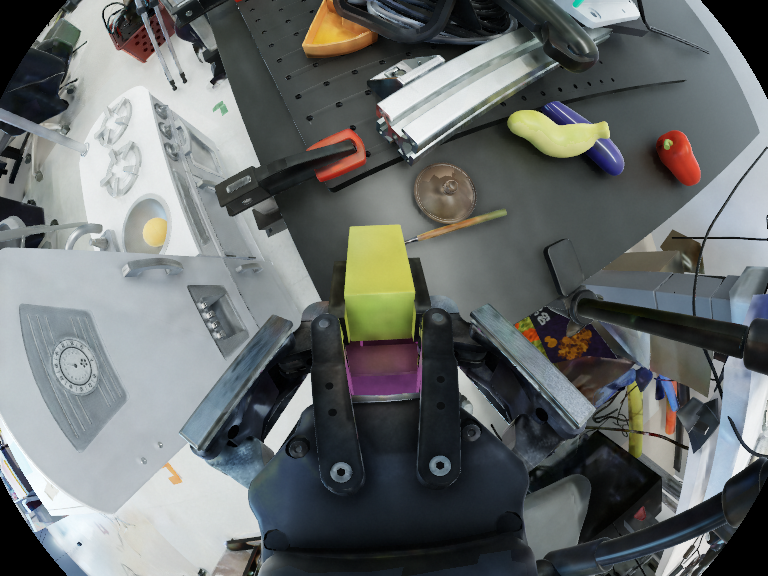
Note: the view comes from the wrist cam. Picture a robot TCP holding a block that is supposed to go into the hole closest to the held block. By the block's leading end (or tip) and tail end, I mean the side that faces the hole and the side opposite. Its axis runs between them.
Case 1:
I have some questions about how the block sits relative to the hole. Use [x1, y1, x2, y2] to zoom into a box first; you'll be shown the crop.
[280, 200, 460, 380]
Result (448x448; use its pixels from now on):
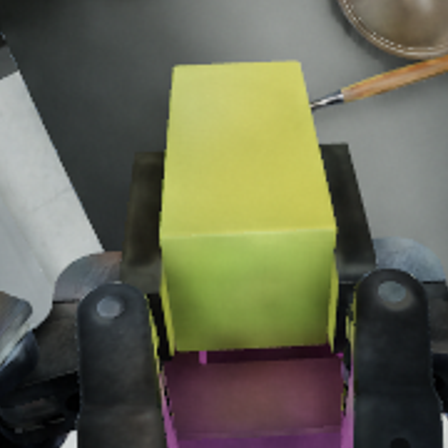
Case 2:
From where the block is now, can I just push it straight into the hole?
No. Tilt the block's tail end 5° away from the viewer, pivoting on its leading end. Move the block 4.9 mm to the right. Then guide it straight in.
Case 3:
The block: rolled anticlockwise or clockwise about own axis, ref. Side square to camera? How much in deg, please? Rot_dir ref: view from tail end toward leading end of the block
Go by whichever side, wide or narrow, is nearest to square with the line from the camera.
1° anticlockwise
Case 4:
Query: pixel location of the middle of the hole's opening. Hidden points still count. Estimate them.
(267, 263)
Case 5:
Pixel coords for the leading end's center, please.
(245, 245)
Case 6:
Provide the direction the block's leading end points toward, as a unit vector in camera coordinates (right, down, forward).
[0.01, 0.77, 0.64]
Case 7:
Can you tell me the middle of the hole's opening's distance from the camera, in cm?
16.6 cm
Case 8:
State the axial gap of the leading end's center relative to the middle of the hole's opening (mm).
5.5
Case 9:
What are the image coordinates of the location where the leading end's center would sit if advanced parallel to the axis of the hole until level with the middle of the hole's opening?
(246, 265)
